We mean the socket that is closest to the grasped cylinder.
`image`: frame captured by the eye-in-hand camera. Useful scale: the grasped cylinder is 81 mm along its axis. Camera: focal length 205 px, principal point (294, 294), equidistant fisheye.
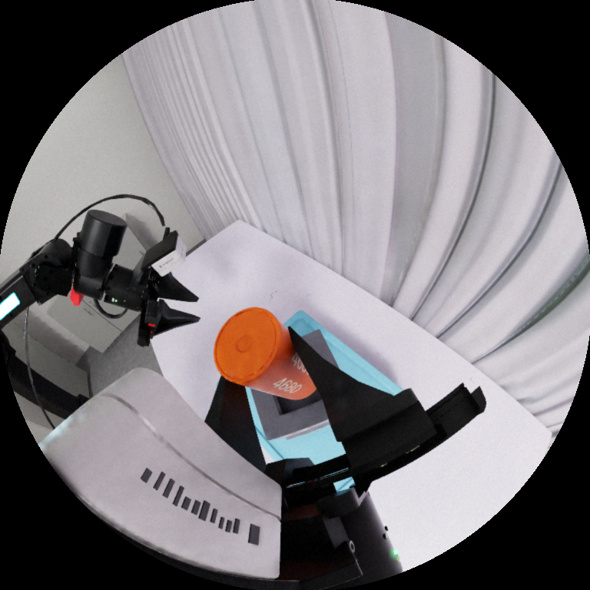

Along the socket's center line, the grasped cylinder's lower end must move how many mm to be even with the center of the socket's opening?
Unclear at this size: probably 14 to 35 mm. A closer look would settle it.
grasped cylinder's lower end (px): (296, 374)
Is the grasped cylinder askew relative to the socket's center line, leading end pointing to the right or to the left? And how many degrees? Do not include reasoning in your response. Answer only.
12° right
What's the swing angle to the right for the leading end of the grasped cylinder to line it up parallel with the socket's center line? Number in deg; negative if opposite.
-12
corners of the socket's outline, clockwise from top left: (264, 369), (309, 351), (329, 396), (279, 415)
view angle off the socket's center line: 16°
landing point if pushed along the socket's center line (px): (300, 379)
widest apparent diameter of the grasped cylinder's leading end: 52 px
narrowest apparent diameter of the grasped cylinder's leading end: 47 px
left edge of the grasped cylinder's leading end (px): (273, 376)
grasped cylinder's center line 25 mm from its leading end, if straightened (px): (291, 366)
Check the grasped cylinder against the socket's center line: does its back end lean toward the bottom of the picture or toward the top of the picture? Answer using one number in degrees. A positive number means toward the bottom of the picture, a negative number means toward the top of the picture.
+1
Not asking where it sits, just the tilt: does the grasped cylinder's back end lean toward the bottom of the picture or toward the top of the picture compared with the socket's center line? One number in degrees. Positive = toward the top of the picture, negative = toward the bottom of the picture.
-1
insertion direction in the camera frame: [0.18, 0.59, 0.79]
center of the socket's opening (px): (295, 383)
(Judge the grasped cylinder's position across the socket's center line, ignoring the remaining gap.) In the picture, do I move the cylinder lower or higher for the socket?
Move it lower in the picture.
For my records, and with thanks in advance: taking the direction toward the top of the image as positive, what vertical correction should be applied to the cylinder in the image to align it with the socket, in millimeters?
-4.1 mm
